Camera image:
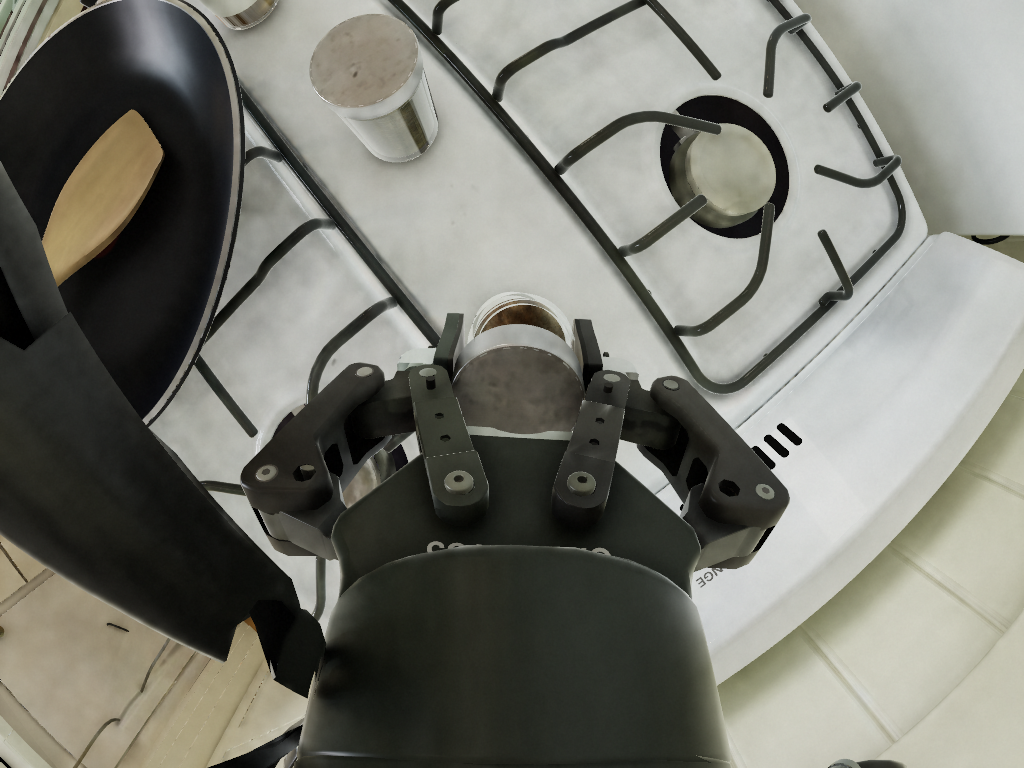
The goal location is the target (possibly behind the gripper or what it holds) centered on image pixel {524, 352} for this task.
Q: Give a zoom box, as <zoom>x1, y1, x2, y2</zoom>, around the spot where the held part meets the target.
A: <zoom>390, 270, 620, 500</zoom>
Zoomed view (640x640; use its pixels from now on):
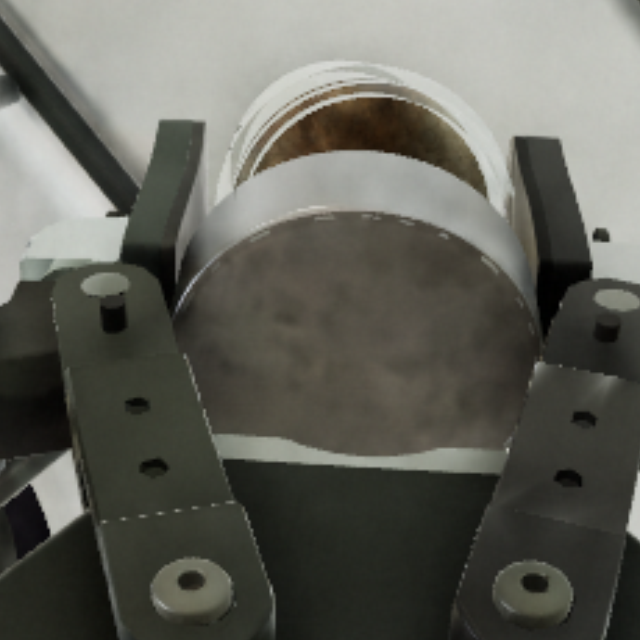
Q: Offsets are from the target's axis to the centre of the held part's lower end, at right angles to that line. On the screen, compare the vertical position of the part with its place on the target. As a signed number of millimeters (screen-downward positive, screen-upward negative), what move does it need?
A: -8.2 mm
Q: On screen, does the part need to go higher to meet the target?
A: Yes
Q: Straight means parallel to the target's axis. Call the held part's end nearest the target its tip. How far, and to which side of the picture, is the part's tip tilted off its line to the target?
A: 4° to the right
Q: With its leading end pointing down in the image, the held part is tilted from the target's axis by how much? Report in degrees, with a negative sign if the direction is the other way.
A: -23
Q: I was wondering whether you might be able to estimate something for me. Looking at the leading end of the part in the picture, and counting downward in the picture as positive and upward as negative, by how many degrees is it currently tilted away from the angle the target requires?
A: -23°
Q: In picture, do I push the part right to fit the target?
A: Yes
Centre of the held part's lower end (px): (354, 307)
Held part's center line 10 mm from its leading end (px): (354, 354)
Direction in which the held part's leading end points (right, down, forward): [0.02, -0.57, 0.82]
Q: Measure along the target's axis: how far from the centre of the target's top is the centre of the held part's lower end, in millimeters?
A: Unclear from nearly end-on: probably 0 to 16 mm. A look from the side would help.
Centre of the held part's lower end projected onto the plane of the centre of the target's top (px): (349, 290)
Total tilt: 23°
